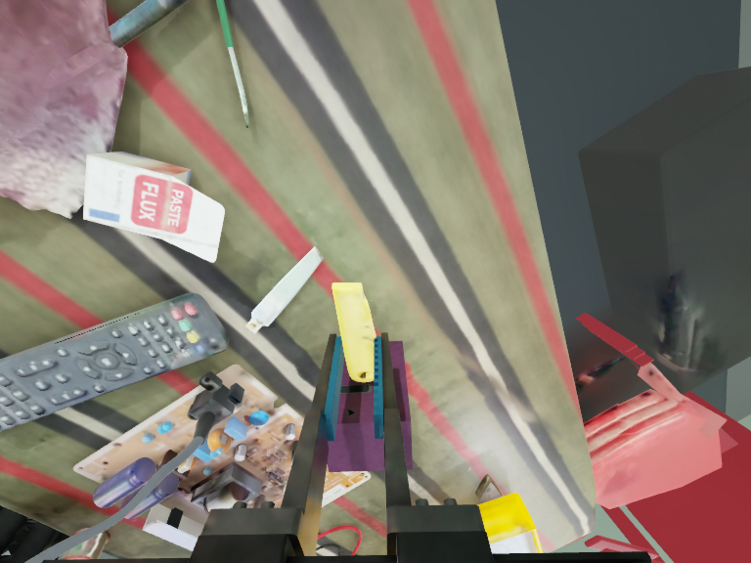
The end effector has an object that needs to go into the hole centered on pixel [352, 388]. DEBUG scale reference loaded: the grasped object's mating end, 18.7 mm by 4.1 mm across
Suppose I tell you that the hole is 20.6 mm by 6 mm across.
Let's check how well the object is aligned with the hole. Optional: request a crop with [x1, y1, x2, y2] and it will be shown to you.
[270, 250, 420, 400]
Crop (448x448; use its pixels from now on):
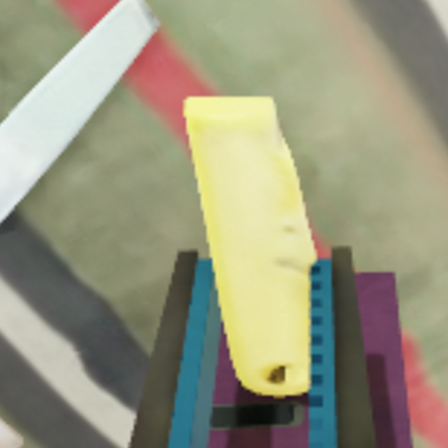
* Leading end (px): (283, 389)
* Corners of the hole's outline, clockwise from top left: (201, 407), (294, 403), (293, 424), (198, 428)
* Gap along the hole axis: 6.5 mm
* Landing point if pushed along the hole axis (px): (286, 411)
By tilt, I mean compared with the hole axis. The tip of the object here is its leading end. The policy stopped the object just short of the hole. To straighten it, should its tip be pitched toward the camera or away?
Its tip should be pitched toward the camera.
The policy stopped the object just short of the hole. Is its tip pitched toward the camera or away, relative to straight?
Its tip is pitched away from the camera.
